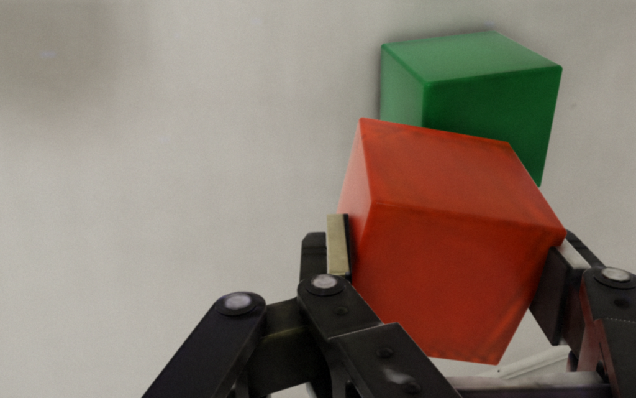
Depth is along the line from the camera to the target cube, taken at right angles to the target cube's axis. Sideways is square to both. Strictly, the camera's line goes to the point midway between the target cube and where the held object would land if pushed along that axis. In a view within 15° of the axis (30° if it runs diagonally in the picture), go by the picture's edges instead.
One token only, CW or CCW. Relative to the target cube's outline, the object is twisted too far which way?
CW
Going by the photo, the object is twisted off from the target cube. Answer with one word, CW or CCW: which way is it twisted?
CW
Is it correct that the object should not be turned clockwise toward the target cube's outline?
Yes
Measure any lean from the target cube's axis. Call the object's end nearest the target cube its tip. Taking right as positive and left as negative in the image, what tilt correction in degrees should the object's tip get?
-9°
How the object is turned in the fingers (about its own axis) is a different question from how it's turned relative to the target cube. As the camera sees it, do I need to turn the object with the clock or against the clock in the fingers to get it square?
against
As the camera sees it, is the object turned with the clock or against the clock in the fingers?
with
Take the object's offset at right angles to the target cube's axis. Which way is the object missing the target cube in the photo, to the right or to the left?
It's missing it to the left.
